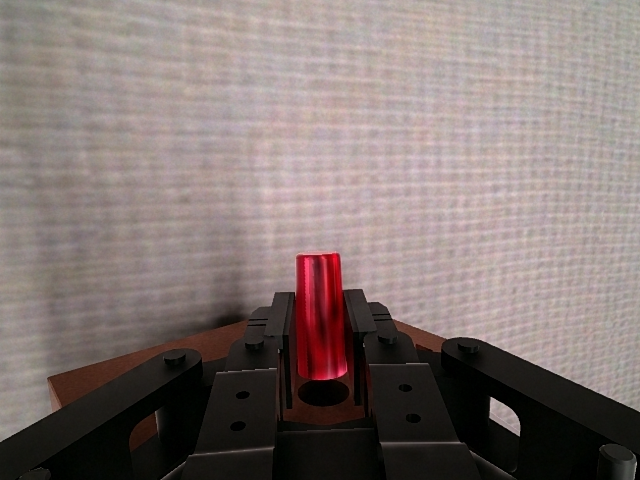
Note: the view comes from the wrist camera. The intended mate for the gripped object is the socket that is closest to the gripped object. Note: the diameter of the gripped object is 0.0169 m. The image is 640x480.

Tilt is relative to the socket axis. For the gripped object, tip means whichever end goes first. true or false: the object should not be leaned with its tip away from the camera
false

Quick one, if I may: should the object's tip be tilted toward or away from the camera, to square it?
Away

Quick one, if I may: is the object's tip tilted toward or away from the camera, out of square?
Toward

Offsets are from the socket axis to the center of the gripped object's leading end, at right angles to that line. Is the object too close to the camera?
No.

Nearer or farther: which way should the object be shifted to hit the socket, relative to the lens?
Nearer
